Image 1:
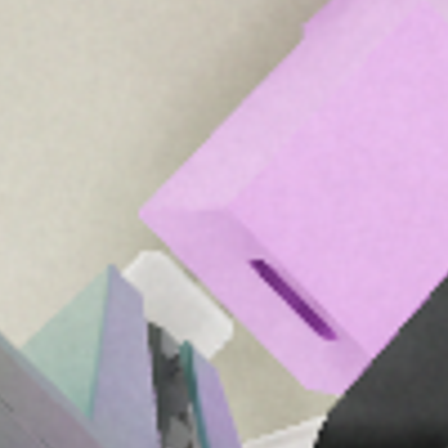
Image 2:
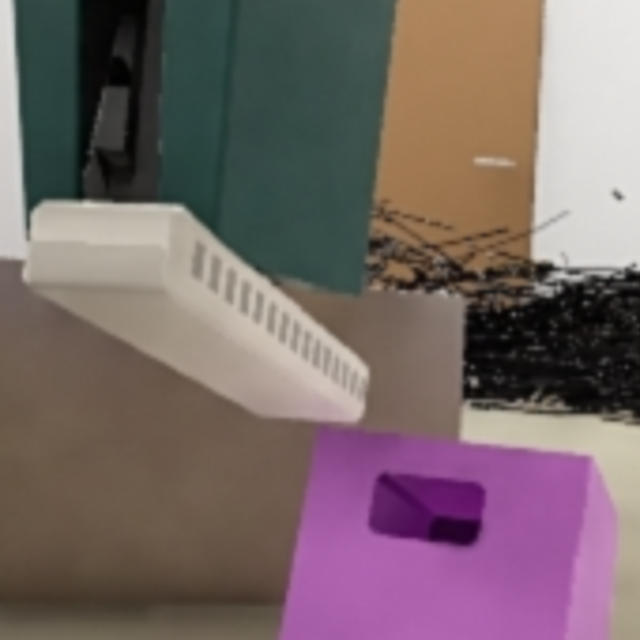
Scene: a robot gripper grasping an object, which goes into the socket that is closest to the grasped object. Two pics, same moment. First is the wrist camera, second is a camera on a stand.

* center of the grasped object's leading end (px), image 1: (193, 287)
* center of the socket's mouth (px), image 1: (293, 300)
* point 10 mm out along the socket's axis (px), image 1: (223, 375)
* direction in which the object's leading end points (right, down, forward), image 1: [0.69, -0.72, 0.05]
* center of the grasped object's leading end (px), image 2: (314, 391)
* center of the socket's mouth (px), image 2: (426, 508)
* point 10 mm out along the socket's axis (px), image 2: (393, 482)
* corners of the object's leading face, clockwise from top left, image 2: (263, 357), (372, 364), (365, 425), (256, 417)
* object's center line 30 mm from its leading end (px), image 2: (121, 258)
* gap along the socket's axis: 7.7 mm
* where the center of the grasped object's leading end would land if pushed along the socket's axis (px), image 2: (344, 417)
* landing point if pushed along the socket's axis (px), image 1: (250, 227)
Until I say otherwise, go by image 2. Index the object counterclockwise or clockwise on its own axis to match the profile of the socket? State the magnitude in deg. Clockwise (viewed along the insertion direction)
clockwise, 2°
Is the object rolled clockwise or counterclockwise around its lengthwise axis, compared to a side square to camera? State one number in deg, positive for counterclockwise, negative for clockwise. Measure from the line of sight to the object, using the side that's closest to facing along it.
29
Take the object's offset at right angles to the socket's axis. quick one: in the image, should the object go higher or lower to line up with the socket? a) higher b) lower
b
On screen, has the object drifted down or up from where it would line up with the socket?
Up
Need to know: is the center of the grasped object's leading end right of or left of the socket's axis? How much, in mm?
left, 8.5 mm
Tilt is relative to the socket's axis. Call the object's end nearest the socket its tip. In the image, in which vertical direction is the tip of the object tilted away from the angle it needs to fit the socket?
Up
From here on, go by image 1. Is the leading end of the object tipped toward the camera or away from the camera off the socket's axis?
toward
